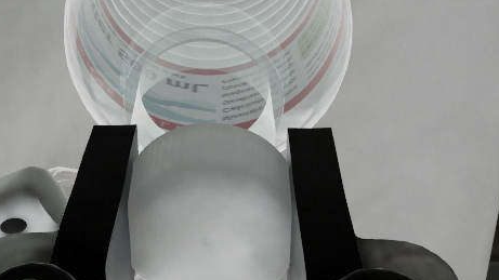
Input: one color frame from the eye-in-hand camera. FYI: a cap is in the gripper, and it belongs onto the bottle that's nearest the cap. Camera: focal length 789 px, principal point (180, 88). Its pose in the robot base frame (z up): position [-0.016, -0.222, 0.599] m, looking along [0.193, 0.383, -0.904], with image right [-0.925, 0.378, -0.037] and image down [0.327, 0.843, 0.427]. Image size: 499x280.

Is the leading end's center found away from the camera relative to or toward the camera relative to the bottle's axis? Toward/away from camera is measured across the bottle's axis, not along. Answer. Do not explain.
away
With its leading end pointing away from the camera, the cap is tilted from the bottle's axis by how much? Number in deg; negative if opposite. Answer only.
-2
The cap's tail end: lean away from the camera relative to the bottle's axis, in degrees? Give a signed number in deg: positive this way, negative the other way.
2
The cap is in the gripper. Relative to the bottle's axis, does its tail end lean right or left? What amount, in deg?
1 degree left
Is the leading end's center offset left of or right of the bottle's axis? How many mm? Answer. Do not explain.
1.5 mm right
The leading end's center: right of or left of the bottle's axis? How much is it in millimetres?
1.5 mm right
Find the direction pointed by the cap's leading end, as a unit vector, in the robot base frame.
[-0.03, -0.03, -1.00]
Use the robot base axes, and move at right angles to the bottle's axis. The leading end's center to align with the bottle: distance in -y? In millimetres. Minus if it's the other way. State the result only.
8.2
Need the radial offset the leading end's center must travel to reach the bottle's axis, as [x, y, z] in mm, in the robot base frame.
[-1.7, -8.2, 0.0]
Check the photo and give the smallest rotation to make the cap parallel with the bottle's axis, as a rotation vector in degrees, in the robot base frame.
[2, -2, 0]
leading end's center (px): (210, 196)
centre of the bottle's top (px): (203, 104)
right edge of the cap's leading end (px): (296, 198)
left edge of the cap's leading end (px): (125, 193)
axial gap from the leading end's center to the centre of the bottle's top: 16.8 mm
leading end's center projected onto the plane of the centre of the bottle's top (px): (211, 145)
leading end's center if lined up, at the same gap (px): (202, 151)
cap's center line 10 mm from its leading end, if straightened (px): (210, 232)
